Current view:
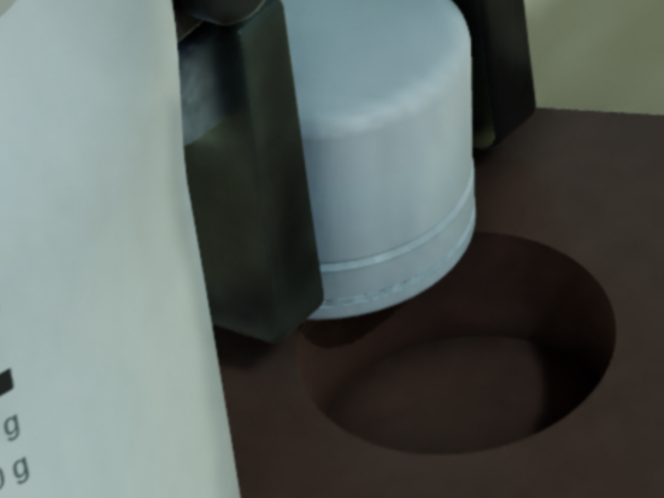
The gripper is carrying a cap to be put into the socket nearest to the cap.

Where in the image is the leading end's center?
(322, 226)
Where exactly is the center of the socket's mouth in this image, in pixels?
(455, 340)
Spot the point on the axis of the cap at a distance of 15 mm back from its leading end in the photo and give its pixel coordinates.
(316, 106)
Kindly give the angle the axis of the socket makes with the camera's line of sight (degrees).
48
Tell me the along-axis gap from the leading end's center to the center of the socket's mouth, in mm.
1.5
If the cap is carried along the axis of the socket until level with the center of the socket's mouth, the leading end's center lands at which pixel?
(324, 237)
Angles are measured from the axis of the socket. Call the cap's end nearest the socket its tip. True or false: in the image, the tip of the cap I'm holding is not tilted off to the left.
False
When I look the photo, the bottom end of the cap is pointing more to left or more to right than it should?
left
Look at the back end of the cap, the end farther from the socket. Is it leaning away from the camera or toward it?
Away
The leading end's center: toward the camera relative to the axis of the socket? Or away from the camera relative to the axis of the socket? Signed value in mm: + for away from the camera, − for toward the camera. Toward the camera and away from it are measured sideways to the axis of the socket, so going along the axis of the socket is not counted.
18.2
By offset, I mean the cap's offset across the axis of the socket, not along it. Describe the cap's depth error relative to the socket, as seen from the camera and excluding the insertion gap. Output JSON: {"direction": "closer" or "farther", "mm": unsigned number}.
{"direction": "farther", "mm": 18.2}
